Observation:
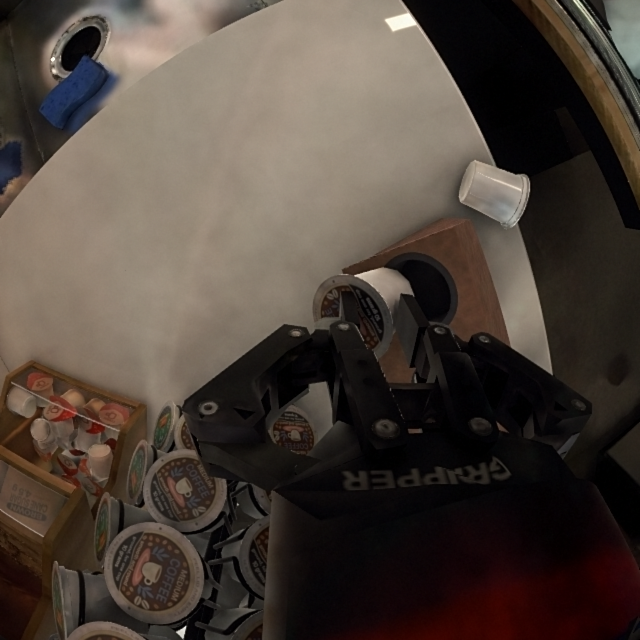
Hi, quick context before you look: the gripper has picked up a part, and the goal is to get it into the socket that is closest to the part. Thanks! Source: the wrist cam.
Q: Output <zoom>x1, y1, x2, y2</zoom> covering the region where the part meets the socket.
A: <zoom>290, 190, 500, 400</zoom>
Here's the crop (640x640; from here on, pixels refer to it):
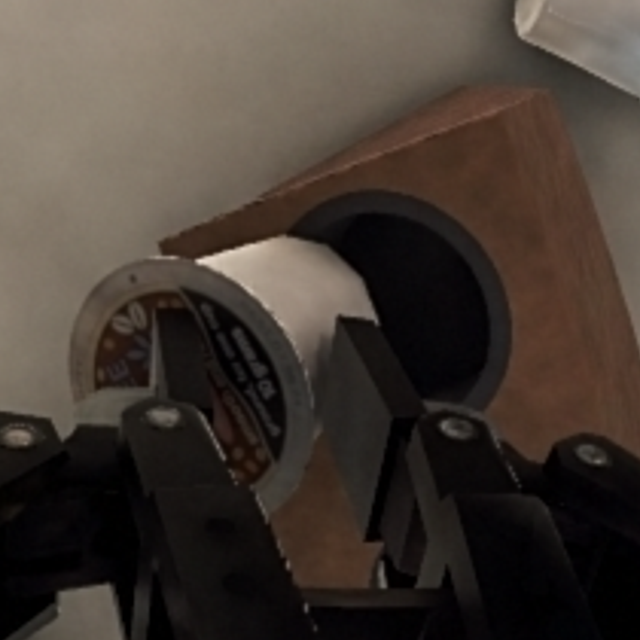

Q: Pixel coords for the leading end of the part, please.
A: [298, 321]

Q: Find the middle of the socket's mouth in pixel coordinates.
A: [382, 322]

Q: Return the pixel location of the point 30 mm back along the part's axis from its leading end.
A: [227, 368]

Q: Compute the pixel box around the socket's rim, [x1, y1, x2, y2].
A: [283, 212, 489, 427]

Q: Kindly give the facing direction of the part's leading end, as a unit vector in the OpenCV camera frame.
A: [0.60, -0.35, 0.72]

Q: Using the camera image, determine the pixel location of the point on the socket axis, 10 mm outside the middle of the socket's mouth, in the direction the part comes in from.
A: [364, 337]

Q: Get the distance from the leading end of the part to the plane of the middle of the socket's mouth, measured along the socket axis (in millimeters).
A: 2.5 mm

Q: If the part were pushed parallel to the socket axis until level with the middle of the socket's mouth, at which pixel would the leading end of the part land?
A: [303, 318]

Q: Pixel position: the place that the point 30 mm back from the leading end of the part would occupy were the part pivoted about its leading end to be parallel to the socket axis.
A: [228, 367]

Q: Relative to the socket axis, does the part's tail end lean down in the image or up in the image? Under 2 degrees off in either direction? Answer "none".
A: none

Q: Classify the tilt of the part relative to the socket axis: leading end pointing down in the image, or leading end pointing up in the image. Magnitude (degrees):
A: Up, 1 degree

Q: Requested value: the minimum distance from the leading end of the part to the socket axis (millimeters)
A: 18.1 mm
